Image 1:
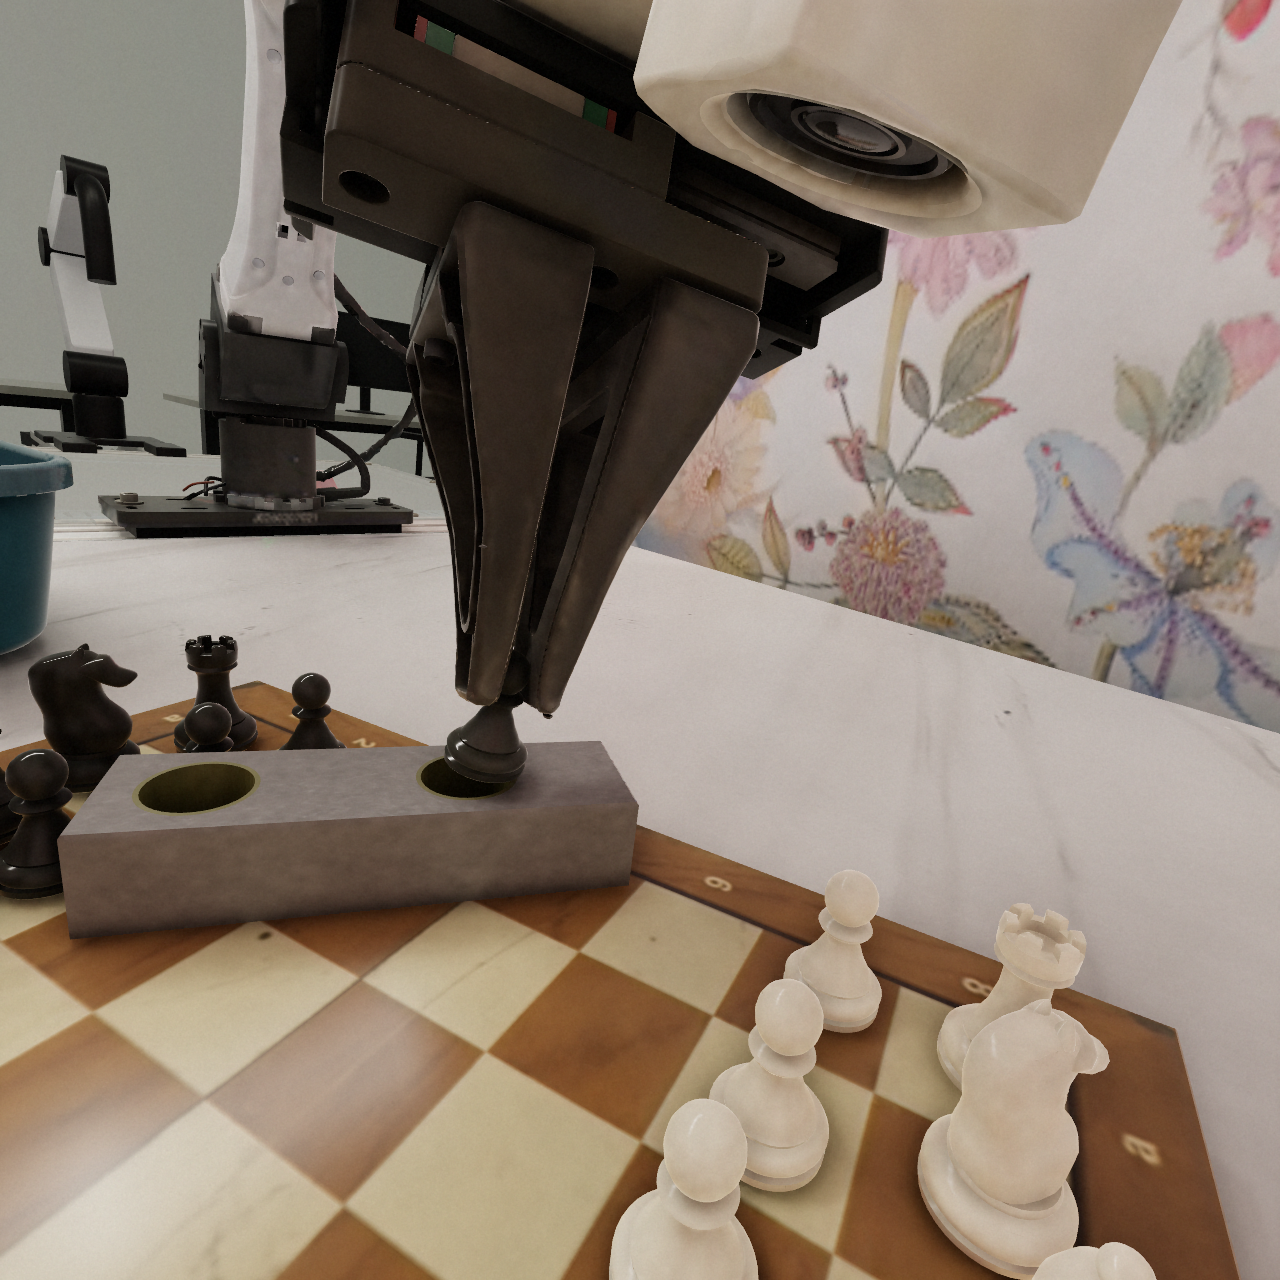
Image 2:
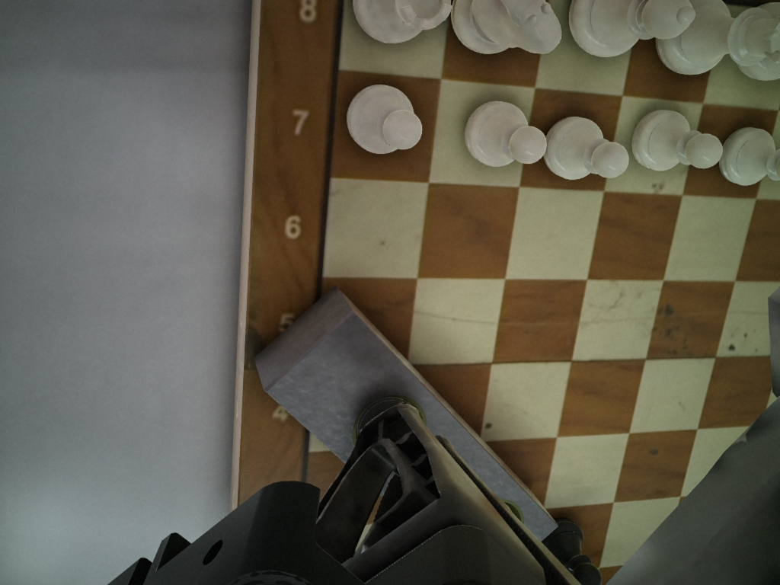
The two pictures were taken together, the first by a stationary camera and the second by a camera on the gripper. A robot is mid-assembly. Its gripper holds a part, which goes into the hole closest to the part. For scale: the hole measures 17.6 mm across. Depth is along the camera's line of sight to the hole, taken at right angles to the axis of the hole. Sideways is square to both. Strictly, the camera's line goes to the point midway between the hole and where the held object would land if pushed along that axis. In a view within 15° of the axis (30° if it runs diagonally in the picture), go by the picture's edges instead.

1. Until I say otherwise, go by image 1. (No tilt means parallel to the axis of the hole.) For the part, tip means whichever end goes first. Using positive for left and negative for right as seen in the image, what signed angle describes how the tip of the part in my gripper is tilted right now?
10.4°

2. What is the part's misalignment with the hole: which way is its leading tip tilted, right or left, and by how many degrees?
Left, 10.4 degrees
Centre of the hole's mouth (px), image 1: (467, 775)
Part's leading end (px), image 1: (483, 762)
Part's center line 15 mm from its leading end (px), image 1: (502, 694)
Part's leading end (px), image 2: (388, 427)
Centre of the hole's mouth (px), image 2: (389, 430)
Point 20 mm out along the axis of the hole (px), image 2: (414, 473)
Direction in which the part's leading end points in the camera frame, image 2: [-0.20, -0.18, 0.96]
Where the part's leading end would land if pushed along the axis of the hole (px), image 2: (384, 421)
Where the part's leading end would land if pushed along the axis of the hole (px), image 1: (482, 776)
